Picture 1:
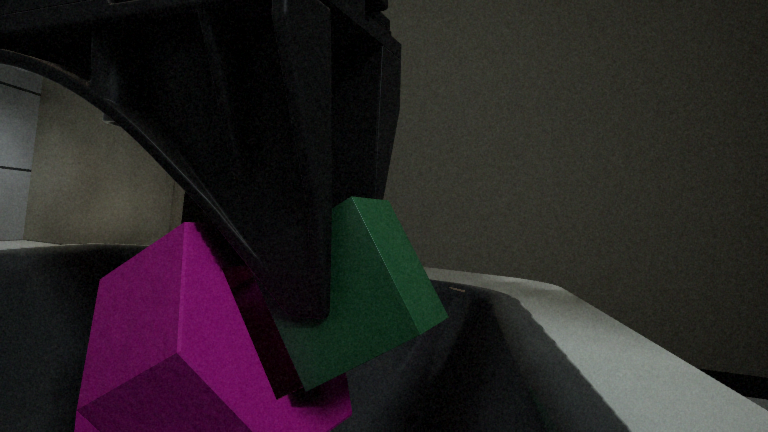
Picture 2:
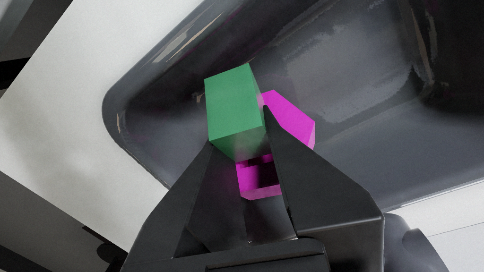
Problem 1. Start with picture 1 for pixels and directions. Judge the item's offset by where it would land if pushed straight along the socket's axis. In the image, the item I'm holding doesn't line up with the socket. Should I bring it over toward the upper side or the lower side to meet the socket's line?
upper
